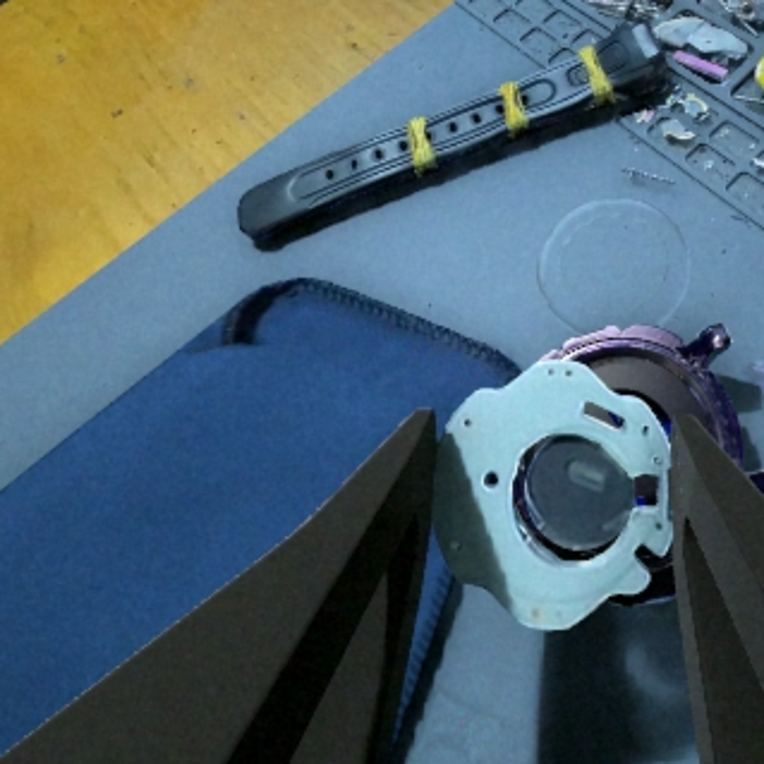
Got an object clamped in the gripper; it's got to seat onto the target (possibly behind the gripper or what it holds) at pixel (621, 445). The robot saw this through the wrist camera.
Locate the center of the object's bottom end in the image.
(554, 485)

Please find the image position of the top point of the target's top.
(618, 355)

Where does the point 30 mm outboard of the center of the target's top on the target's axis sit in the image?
(600, 414)

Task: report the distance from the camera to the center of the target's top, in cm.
15.1 cm

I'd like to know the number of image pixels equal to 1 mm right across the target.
4.7

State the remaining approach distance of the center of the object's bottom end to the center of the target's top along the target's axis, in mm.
Unclear when looking along the axis: probably 30 to 47 mm. A look from the side would help.

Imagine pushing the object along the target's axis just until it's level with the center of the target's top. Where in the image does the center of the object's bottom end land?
(587, 505)

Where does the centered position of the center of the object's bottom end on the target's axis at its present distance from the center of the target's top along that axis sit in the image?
(598, 410)

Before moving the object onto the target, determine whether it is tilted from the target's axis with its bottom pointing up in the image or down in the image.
Up

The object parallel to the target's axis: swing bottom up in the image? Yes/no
No

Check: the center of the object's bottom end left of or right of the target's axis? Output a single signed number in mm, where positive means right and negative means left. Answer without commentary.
-7

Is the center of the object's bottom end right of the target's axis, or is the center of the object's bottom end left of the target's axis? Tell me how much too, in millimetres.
7 mm left

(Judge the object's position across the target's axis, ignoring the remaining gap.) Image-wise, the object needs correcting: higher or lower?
Higher

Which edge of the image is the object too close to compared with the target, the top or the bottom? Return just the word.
bottom

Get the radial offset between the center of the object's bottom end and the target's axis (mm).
14
